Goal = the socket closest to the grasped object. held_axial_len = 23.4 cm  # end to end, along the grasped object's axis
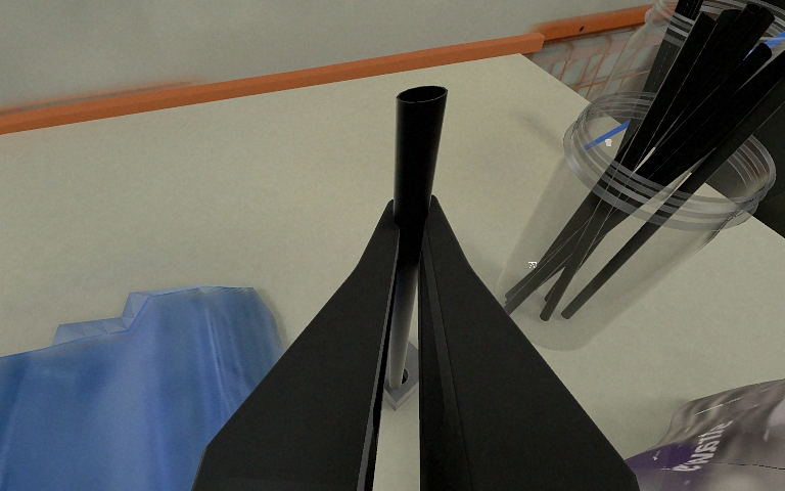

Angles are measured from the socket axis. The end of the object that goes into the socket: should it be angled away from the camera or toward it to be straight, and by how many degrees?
Toward the camera, 6°

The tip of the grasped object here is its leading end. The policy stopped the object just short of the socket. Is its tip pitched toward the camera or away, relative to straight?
Its tip is pitched away from the camera.

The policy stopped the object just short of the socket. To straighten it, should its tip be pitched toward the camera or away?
Its tip should be pitched toward the camera.

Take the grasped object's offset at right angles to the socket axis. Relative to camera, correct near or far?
Far

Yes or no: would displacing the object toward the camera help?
No

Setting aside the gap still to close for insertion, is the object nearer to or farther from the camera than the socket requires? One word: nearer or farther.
nearer

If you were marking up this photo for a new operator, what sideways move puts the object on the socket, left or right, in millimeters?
Right, 1.9 mm

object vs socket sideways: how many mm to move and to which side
1.9 mm, right
